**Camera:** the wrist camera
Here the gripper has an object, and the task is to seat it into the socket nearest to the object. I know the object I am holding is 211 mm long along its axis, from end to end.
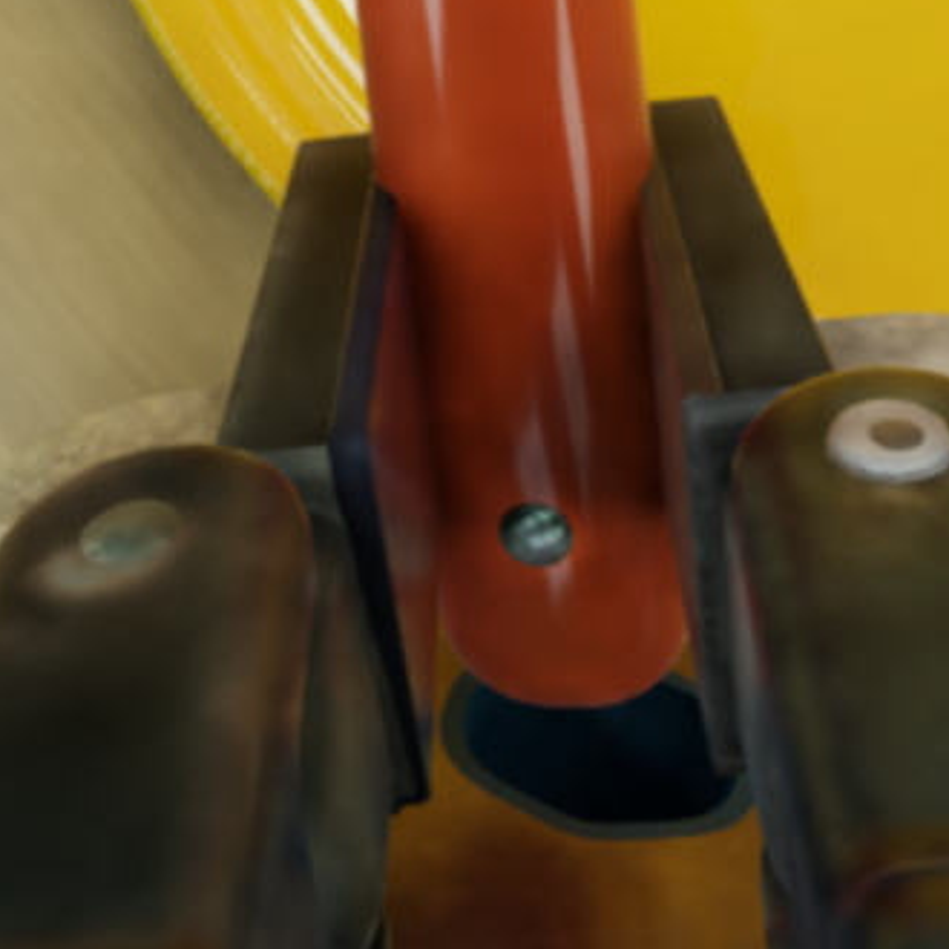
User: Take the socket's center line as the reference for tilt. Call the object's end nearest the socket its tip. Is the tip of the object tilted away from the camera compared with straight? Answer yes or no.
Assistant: yes

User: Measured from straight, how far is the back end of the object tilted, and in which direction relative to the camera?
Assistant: 4°, toward the camera

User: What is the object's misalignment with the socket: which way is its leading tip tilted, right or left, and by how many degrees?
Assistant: Right, 13 degrees

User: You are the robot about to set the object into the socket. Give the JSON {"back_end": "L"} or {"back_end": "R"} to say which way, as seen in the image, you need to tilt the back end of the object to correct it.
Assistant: {"back_end": "R"}

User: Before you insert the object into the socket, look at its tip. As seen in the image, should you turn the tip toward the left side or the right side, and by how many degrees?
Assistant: The left side, 13 degrees

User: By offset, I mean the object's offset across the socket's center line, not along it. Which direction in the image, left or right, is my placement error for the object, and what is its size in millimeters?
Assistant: Left, 2.2 mm

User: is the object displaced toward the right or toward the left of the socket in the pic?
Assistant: toward the left

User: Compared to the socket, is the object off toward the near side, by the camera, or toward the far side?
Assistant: Toward the near side, 2.9 mm.
